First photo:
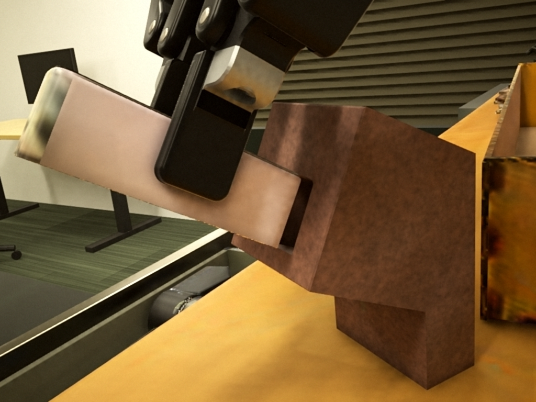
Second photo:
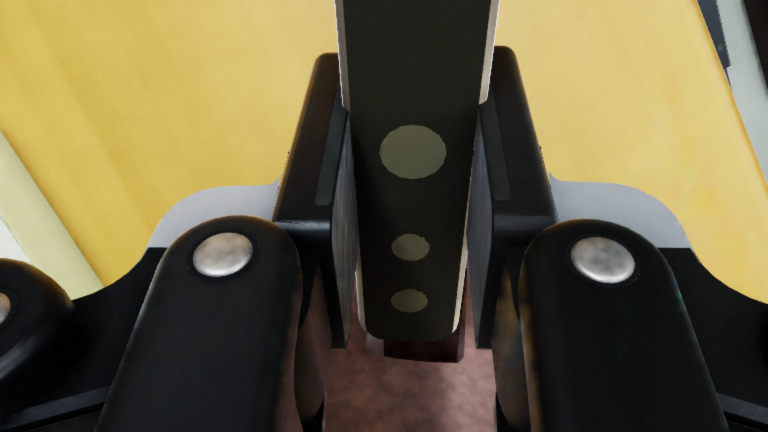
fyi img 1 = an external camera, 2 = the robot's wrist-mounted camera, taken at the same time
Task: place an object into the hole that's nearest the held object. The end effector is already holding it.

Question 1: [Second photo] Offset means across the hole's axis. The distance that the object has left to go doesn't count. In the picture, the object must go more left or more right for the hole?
More right
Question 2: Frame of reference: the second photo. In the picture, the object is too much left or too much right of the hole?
Too much left
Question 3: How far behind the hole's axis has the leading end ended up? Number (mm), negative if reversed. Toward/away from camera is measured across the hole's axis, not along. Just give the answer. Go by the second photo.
0.3
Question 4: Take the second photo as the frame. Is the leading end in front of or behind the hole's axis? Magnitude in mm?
Behind, 0.3 mm
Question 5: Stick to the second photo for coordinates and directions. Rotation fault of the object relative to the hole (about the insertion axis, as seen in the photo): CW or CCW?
CCW
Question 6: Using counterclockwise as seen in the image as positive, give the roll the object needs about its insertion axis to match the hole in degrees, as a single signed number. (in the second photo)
-5
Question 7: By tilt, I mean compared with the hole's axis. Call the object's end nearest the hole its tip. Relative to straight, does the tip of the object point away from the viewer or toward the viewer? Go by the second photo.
away
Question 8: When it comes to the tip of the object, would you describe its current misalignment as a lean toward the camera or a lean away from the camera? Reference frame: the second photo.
Away
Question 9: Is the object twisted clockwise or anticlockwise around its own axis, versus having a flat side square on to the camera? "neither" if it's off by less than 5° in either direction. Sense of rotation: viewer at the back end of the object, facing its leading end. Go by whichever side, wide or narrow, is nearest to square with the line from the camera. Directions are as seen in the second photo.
neither
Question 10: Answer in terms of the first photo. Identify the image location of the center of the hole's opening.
(289, 211)
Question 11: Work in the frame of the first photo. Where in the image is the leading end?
(281, 210)
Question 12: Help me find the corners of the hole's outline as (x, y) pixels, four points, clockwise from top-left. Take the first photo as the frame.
(286, 171), (314, 179), (291, 255), (265, 241)
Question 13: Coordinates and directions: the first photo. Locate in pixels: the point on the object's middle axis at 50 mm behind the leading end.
(143, 155)
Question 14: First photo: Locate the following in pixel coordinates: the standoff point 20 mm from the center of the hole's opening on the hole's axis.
(238, 198)
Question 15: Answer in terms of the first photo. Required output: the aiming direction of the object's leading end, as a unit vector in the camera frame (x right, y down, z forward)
[0.80, 0.33, 0.51]
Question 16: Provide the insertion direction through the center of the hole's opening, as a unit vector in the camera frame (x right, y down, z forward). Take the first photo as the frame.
[0.83, 0.22, 0.51]
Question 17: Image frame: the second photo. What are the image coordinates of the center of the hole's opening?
(419, 307)
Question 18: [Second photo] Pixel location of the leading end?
(409, 290)
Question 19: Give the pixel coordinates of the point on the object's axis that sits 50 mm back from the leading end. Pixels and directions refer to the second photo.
(414, 54)
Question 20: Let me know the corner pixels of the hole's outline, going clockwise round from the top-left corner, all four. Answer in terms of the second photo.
(382, 260), (467, 267), (463, 365), (362, 354)
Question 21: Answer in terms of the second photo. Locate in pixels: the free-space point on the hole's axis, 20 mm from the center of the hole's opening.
(423, 229)
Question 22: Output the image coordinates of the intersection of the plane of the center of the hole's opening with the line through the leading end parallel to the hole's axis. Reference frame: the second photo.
(408, 306)
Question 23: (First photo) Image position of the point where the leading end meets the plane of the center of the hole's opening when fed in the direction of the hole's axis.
(292, 213)
